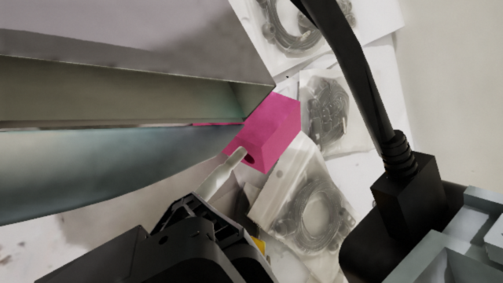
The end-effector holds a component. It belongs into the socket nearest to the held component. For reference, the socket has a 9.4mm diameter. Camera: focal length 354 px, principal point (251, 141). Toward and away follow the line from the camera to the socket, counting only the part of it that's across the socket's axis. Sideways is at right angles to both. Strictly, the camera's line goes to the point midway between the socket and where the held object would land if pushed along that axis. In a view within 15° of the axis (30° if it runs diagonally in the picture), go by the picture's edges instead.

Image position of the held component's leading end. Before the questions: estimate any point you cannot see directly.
(243, 149)
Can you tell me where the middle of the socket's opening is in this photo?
(248, 158)
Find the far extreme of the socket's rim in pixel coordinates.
(246, 160)
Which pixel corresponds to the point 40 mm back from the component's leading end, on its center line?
(197, 200)
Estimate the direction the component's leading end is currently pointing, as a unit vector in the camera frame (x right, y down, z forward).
[0.58, -0.64, 0.50]
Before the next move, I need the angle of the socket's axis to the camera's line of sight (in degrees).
63.6 degrees
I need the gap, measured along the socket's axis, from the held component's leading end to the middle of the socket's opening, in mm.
2.6 mm
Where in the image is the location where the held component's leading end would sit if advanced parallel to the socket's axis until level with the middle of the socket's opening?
(246, 146)
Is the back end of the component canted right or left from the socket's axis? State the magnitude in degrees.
Left, 1.0 degrees
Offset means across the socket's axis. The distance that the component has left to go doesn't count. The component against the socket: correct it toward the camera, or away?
away
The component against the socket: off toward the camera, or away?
toward the camera
